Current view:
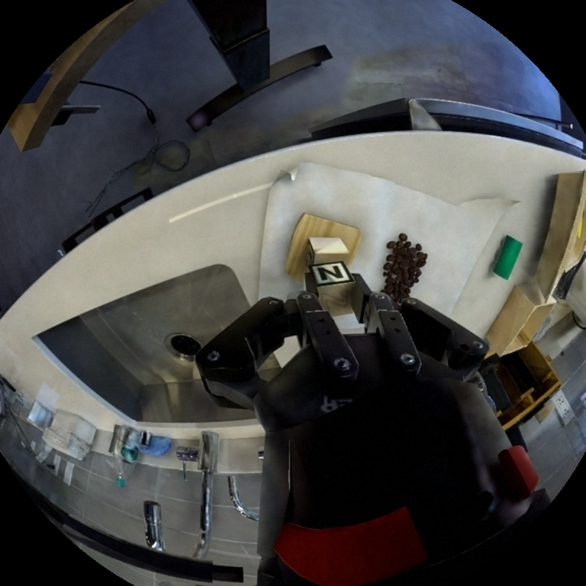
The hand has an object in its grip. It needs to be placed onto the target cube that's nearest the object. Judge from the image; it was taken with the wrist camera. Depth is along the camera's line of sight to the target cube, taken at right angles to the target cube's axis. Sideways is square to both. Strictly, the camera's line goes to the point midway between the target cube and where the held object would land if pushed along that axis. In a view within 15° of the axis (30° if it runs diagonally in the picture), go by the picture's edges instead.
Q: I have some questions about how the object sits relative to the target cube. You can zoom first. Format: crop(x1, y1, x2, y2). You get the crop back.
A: crop(290, 230, 390, 330)
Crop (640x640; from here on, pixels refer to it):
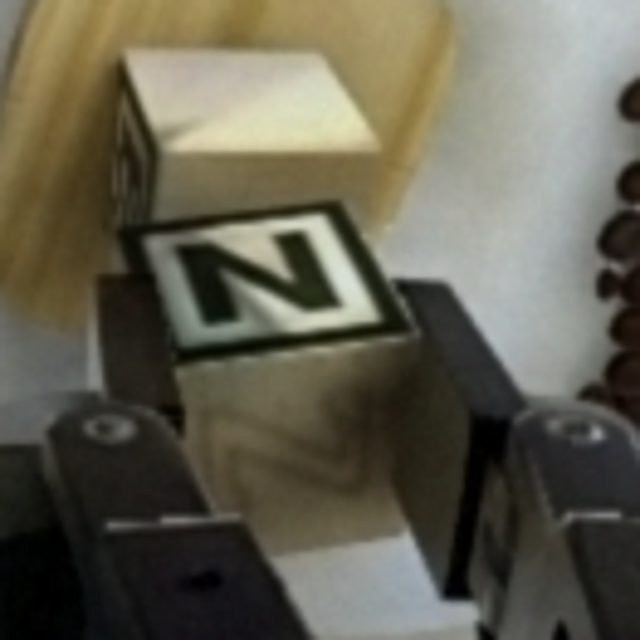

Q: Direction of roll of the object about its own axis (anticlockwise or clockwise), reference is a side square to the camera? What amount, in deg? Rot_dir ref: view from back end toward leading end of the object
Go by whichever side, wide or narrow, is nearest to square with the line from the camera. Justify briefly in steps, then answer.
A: Across its leading end, its midline runs from [116, 325] to [342, 295]
Square to the camera, that would run from [122, 349] to [338, 270]
So it's rolled about 15° clockwise
Answer: clockwise, 15°

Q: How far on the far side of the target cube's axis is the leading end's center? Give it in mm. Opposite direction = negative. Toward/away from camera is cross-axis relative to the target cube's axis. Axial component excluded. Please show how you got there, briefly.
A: Leading end at [230, 309], target cube at [257, 250]
Gap along the axis ≈ 4.0 mm
Pushed straight on, it lands at [224, 293]
Its miss has a component of 27.3 px further from the camera
Scale that way ≈ 6.41 px/mm
Offset = 27.3 / 6.41 = 4.3 mm
Answer: 4.3

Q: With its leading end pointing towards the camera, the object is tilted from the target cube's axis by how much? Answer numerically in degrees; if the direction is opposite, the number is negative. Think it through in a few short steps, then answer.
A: If it were straight, the object would be seen about 36° from end-on
It's seen about 36° from end-on
Its back end leans 36 - 36 = 0°
Answer: 0

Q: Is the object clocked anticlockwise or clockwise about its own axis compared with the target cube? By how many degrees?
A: anticlockwise, 8°
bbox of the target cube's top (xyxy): [134, 146, 385, 347]
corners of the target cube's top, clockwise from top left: [153, 146], [385, 149], [349, 343], [134, 347]
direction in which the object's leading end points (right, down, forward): [-0.09, -0.61, 0.79]
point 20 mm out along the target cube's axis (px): [295, 338]
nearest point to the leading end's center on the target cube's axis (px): [264, 266]
